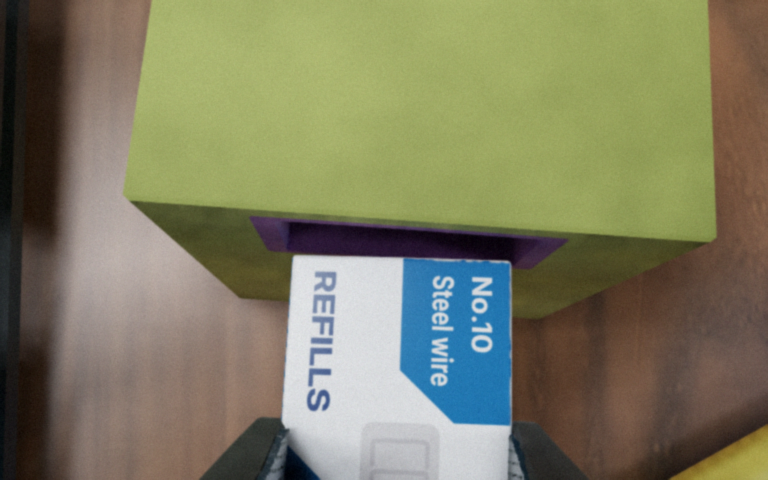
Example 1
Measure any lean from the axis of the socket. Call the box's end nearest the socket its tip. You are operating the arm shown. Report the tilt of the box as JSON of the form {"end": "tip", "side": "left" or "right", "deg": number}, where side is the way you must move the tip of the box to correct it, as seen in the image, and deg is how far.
{"end": "tip", "side": "right", "deg": 2}
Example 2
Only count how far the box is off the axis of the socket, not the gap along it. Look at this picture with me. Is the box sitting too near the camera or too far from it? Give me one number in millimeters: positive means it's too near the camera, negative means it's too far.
-3.8 mm
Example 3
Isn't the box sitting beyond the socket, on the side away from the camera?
Yes
